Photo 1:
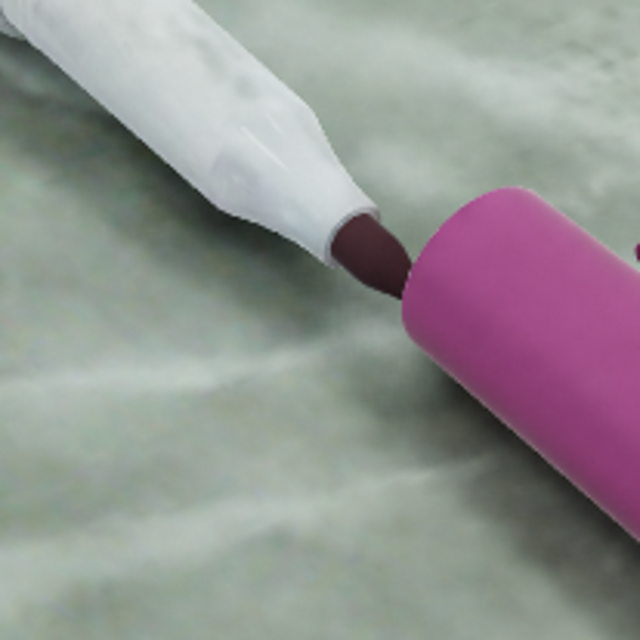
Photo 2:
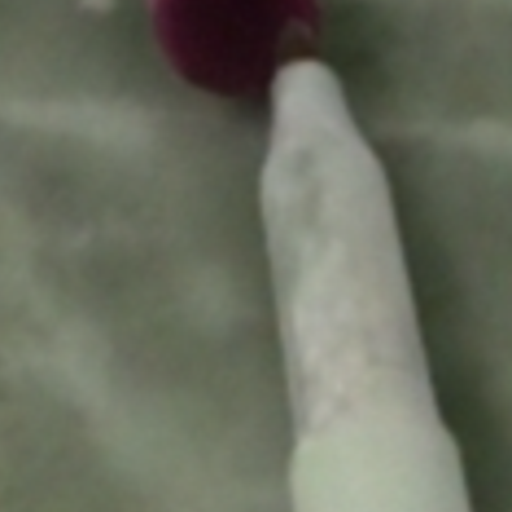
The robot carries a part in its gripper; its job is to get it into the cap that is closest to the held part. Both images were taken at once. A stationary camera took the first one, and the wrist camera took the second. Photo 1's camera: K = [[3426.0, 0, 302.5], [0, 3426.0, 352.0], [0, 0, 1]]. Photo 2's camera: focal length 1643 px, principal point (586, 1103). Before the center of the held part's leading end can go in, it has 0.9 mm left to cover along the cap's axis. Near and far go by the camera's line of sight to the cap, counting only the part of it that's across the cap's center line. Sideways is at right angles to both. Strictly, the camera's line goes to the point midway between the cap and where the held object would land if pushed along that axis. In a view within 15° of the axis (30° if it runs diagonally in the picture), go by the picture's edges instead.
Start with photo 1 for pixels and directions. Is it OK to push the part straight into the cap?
No. Shift the part 3.2 mm up in the image. Then push it straight in.
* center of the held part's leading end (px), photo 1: (415, 293)
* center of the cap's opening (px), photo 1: (474, 267)
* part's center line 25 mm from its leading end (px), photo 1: (151, 57)
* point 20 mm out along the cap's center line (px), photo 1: (255, 88)
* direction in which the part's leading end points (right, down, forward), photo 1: [0.61, 0.57, -0.54]
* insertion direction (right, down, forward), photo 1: [0.62, 0.54, -0.56]
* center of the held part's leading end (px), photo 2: (294, 27)
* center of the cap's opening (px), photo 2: (238, 26)
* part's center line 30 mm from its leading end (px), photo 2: (361, 396)
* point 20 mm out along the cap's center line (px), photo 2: (285, 273)
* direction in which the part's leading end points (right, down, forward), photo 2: [-0.19, -0.93, 0.31]
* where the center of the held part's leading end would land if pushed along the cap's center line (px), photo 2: (292, 16)
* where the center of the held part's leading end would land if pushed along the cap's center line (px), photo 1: (425, 302)
